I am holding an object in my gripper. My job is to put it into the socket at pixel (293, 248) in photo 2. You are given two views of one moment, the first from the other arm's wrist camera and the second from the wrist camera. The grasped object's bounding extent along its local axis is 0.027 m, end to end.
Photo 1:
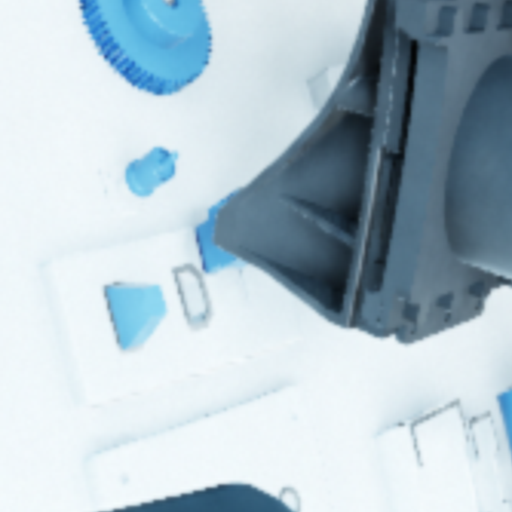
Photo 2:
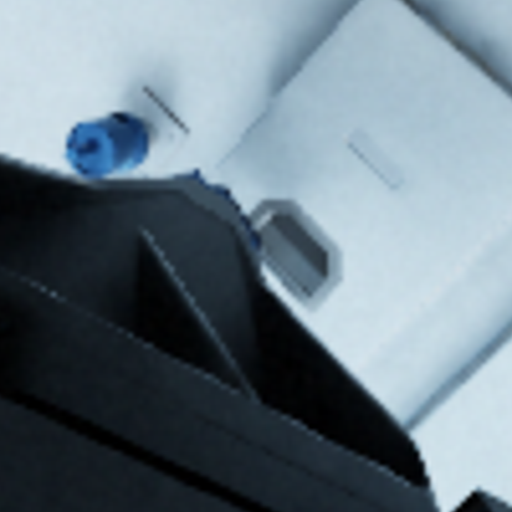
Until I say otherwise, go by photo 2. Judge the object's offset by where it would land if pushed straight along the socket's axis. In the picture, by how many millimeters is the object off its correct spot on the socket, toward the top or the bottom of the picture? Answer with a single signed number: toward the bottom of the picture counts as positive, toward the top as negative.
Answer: -7.5 mm
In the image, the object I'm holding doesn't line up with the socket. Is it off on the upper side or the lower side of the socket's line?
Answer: upper
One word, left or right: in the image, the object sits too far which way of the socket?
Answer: left
